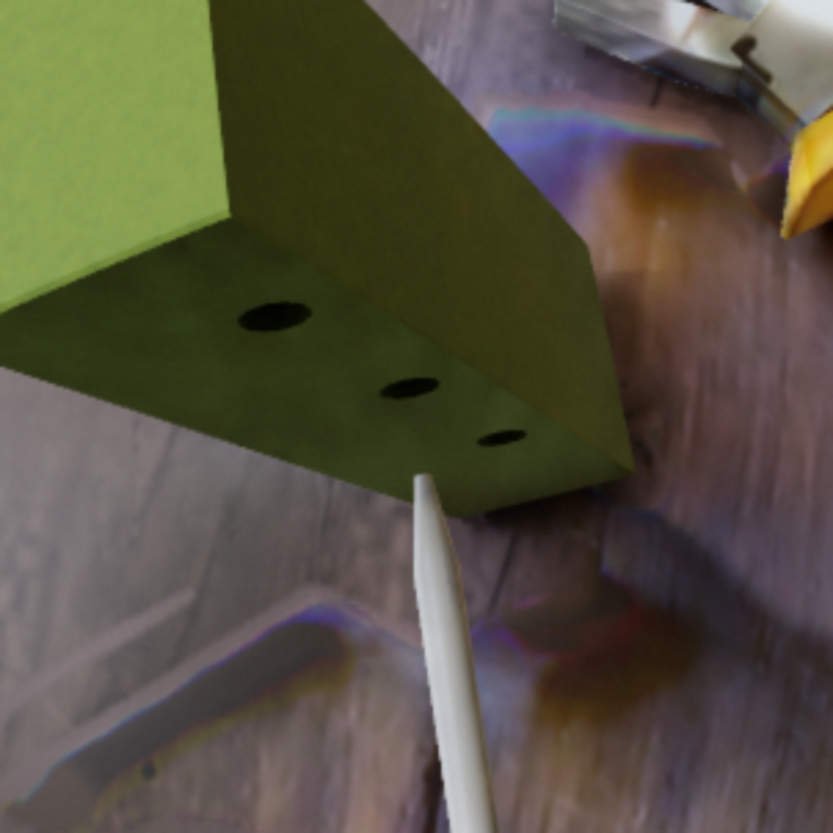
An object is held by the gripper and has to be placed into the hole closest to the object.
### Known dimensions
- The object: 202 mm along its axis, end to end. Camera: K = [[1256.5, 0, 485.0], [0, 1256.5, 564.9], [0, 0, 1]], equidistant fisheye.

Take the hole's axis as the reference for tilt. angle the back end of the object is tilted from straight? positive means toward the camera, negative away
+4°
